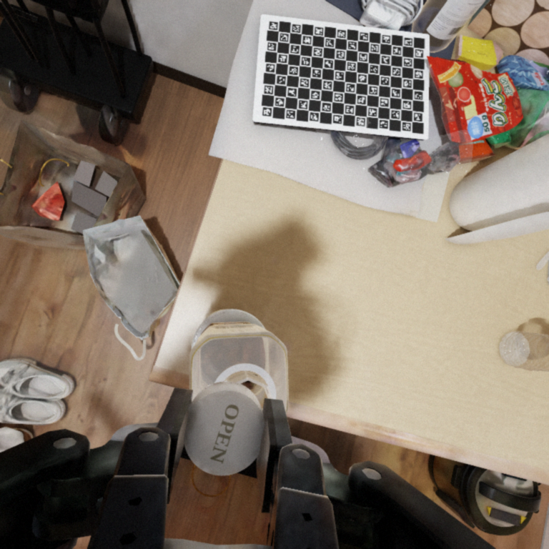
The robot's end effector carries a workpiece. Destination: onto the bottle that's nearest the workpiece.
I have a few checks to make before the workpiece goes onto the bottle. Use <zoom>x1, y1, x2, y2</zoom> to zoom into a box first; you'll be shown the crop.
<zoom>140, 340, 310, 510</zoom>
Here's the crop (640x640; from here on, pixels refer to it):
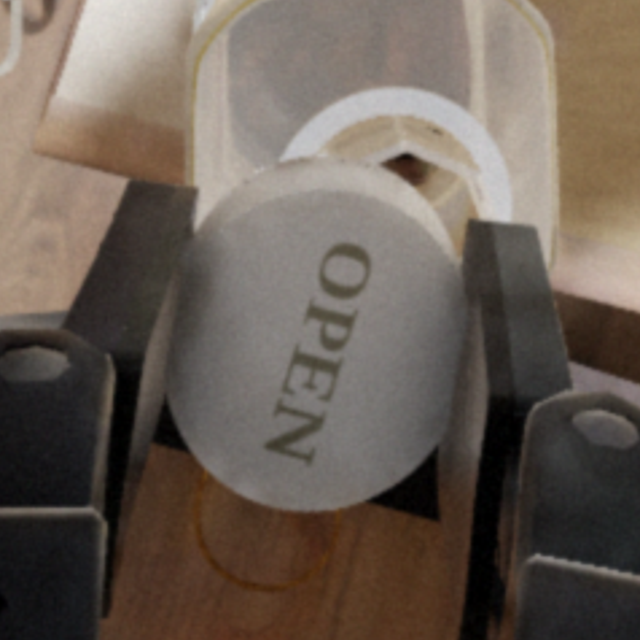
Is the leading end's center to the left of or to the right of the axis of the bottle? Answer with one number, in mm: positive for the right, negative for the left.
-10.2
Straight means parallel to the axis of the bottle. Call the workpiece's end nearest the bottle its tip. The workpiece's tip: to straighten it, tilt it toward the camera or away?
Toward, by 4°.
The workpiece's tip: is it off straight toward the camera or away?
Away, by 4°.
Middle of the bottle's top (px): [401, 250]
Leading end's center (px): [318, 299]
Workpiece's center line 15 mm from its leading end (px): [318, 336]
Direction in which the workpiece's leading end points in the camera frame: [-0.13, 0.15, 0.98]
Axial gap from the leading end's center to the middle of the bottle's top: 11.5 mm
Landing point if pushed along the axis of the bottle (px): [317, 269]
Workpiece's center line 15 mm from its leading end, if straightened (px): [321, 345]
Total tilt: 4°
